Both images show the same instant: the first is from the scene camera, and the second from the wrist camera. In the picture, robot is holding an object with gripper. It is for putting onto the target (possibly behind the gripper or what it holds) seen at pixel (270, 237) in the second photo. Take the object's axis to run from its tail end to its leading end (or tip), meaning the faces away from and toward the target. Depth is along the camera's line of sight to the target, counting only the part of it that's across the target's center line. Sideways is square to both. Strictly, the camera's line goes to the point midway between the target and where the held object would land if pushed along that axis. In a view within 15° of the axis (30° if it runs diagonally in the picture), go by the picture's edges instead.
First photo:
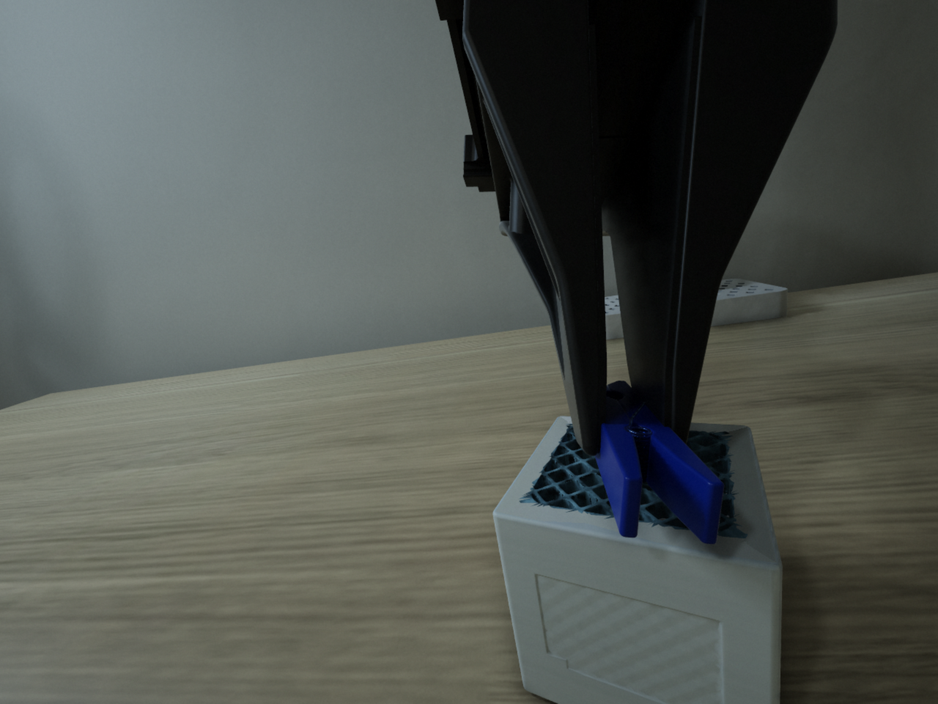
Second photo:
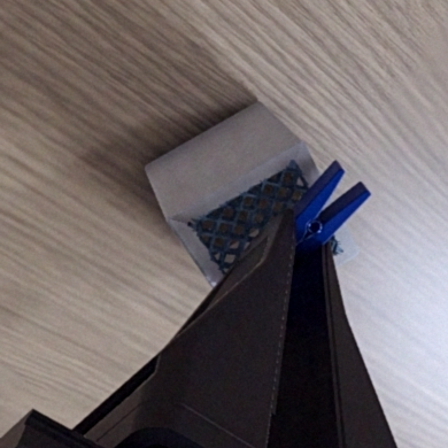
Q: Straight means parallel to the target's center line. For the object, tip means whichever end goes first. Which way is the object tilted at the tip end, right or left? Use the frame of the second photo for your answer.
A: Right
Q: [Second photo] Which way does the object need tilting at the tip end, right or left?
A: Left
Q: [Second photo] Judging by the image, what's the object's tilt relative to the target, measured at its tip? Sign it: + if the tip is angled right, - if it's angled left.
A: 7°
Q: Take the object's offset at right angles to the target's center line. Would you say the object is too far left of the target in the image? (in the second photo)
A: No
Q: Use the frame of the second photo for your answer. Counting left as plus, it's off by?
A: -5 mm
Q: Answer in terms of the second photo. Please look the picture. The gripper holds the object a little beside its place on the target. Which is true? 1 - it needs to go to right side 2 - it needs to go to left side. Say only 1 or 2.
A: 2
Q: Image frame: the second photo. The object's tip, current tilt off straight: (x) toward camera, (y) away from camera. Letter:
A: y
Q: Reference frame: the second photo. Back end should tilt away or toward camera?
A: away
